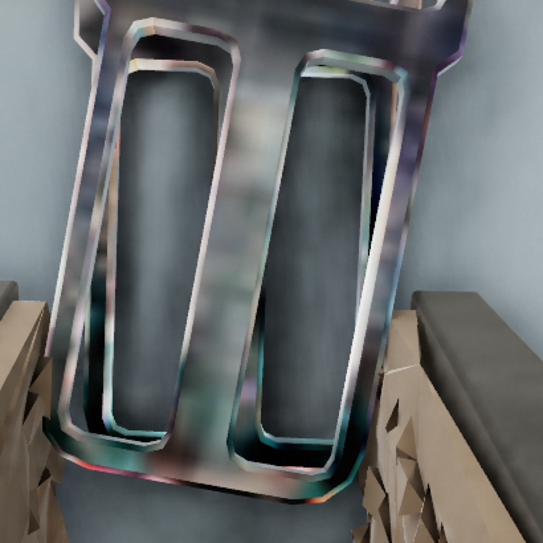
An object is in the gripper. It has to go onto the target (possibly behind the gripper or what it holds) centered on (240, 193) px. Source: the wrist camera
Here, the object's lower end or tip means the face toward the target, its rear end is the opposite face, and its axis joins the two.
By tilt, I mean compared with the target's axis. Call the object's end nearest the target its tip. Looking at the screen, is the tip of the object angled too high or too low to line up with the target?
Too low
